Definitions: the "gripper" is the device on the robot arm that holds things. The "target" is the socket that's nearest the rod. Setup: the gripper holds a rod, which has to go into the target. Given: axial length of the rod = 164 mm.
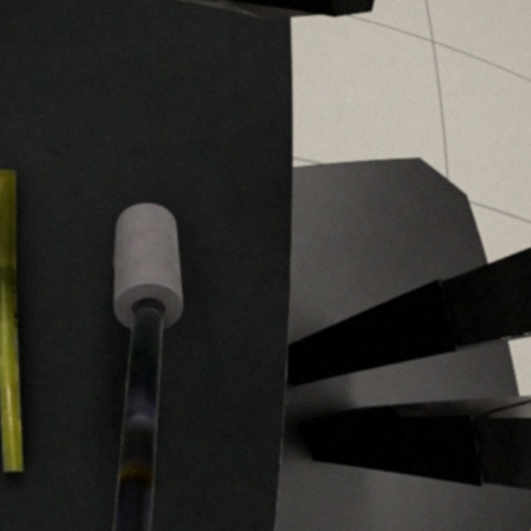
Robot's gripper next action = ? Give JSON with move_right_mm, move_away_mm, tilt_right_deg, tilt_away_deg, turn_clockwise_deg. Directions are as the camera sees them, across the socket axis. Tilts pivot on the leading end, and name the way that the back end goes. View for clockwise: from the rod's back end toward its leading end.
{"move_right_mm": 0.1, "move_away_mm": -0.5, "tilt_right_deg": 4, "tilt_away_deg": -3, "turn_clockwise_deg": 0}
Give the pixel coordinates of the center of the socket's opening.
(148, 308)
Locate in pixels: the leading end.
(148, 314)
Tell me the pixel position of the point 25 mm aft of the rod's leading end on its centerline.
(142, 390)
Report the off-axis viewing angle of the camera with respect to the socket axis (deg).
43
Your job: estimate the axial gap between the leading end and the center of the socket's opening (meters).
0.002
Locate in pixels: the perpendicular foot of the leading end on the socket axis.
(148, 312)
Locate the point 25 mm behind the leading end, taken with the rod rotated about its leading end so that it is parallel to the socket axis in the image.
(150, 386)
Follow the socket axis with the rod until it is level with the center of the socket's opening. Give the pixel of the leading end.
(148, 310)
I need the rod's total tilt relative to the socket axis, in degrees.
5
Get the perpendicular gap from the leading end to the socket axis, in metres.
0.001
